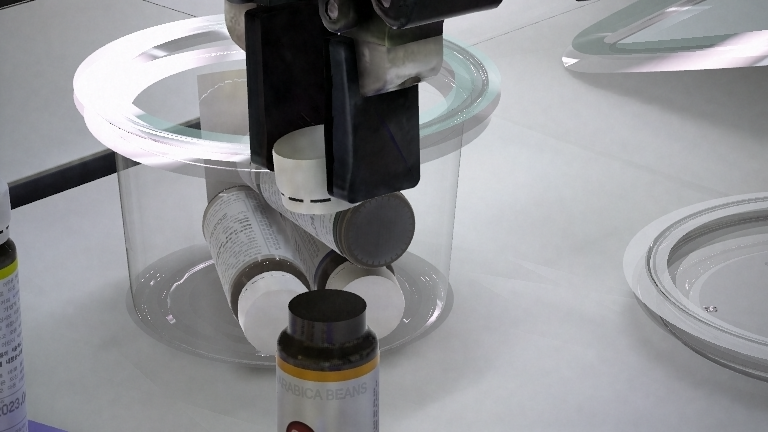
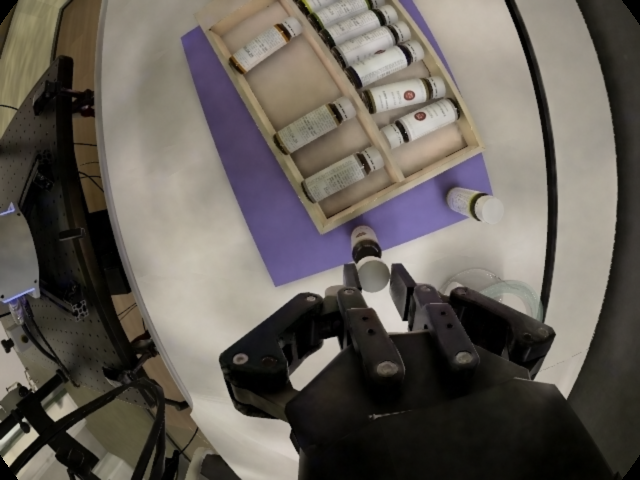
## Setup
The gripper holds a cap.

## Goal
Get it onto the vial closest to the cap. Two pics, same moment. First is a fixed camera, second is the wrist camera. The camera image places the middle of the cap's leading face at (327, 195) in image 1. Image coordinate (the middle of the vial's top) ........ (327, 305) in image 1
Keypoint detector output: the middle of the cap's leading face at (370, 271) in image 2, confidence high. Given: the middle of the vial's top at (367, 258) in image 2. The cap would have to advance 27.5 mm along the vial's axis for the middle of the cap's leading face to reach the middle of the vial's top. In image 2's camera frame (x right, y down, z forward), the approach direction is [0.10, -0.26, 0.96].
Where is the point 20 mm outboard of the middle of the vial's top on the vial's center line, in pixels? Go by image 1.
(327, 225)
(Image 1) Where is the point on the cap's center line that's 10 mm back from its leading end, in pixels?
(321, 155)
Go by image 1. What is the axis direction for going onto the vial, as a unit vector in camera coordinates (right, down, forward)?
[-0.01, 0.92, 0.39]
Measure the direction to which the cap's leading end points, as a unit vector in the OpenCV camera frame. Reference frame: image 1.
[0.13, 0.91, 0.39]
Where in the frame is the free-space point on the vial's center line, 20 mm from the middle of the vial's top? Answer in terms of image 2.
(369, 267)
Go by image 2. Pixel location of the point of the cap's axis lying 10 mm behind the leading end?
(372, 275)
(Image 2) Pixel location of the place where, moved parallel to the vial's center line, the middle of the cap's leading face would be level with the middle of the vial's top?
(367, 257)
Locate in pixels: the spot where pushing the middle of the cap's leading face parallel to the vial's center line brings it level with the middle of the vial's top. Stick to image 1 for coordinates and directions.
(327, 305)
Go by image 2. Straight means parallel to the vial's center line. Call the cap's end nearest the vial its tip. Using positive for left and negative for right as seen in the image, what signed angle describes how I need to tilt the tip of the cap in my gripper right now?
-6°
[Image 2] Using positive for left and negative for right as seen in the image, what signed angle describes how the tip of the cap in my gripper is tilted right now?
6°
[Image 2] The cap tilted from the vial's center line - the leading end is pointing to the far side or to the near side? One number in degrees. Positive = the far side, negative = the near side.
+5
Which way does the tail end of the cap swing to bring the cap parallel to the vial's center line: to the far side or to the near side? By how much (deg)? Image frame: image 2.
far side, 5 degrees
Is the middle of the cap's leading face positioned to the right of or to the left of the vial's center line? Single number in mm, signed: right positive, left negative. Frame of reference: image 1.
0.0
